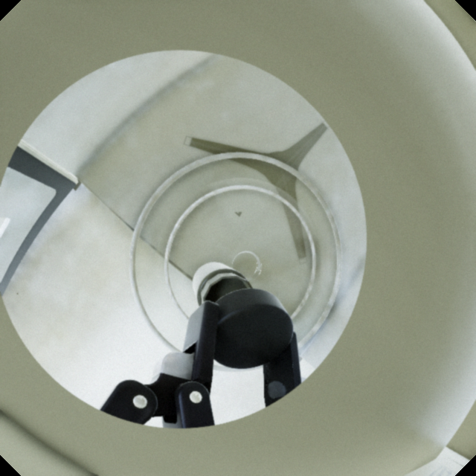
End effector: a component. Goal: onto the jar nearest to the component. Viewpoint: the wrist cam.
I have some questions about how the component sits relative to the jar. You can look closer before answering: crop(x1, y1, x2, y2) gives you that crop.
crop(150, 240, 310, 400)
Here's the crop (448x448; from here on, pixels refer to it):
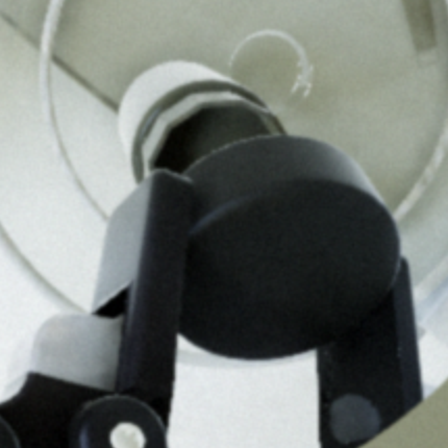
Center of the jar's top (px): (224, 174)
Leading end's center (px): (264, 226)
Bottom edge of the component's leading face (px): (255, 303)
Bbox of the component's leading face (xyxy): [151, 131, 369, 303]
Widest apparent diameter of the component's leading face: 223 px
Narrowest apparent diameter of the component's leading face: 165 px
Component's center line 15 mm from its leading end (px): (283, 278)
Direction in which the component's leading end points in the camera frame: [-0.20, -0.30, 0.93]
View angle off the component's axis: 41°
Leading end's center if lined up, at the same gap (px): (263, 219)
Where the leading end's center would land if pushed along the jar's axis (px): (224, 179)

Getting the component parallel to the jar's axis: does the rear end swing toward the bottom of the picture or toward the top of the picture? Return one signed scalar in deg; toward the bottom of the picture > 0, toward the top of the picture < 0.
-18

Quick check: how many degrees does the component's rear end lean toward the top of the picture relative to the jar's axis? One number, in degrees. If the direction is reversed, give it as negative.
-18

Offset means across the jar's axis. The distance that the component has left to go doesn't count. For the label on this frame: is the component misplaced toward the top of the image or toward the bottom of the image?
Bottom

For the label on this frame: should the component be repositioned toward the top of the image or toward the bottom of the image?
Top

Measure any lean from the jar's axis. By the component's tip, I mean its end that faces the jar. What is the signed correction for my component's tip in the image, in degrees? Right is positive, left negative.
-3°
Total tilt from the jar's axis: 19°
